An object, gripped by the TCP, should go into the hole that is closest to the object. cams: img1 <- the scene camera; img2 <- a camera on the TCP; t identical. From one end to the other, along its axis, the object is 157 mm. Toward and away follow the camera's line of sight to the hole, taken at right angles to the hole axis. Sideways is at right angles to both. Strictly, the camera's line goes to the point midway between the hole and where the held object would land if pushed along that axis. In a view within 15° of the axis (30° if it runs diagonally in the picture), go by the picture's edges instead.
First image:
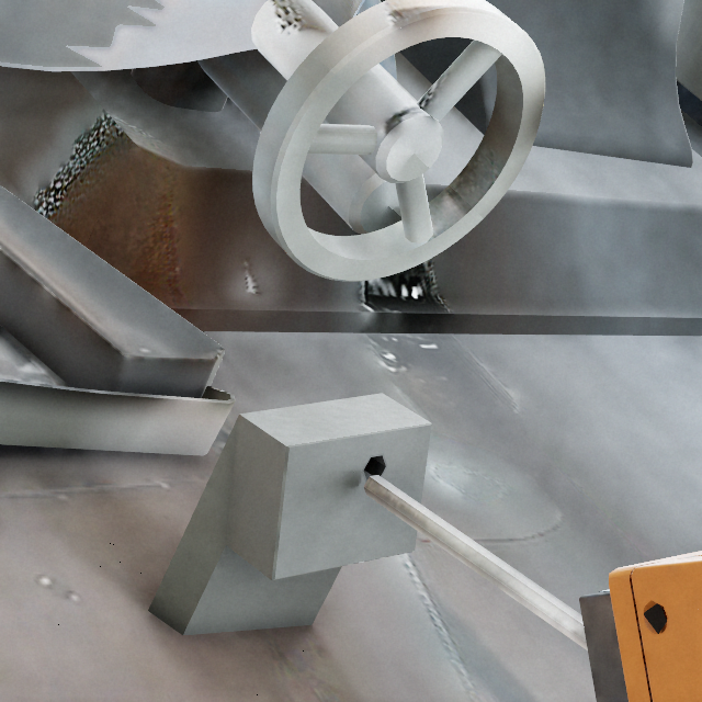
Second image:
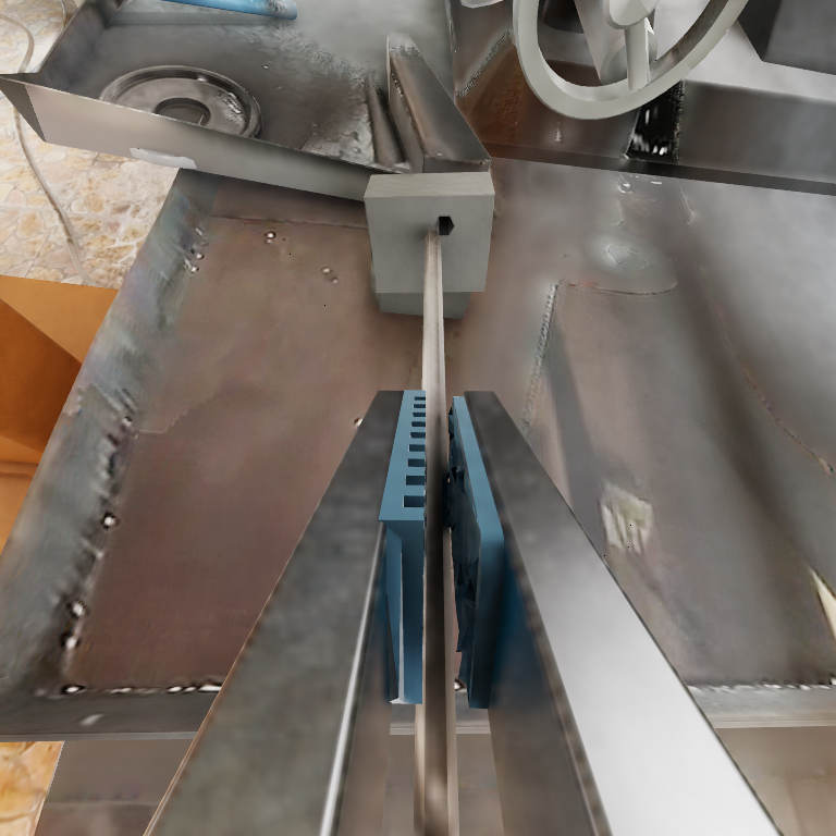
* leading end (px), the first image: (372, 484)
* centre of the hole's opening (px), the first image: (374, 468)
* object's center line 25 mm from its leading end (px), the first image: (431, 526)
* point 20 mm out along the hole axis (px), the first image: (420, 498)
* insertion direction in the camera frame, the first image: [-0.57, -0.34, 0.75]
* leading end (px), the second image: (432, 237)
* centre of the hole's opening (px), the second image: (444, 226)
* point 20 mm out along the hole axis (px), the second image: (444, 252)
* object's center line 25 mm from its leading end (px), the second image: (433, 275)
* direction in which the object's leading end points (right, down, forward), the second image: [0.02, -0.78, 0.63]
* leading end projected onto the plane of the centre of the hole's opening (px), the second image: (433, 231)
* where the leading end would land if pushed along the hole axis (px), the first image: (361, 477)
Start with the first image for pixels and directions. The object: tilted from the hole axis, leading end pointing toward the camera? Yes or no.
yes
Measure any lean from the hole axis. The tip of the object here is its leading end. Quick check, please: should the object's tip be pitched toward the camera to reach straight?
No
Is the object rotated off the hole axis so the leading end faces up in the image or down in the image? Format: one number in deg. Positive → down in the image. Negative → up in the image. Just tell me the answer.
-1
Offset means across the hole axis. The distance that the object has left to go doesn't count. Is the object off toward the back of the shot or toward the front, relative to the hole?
Toward the front
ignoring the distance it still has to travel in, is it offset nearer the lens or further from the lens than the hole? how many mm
nearer the lens, 2.3 mm
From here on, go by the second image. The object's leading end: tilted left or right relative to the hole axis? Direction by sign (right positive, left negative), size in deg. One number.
-1
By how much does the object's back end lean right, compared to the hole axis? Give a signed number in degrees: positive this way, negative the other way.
1
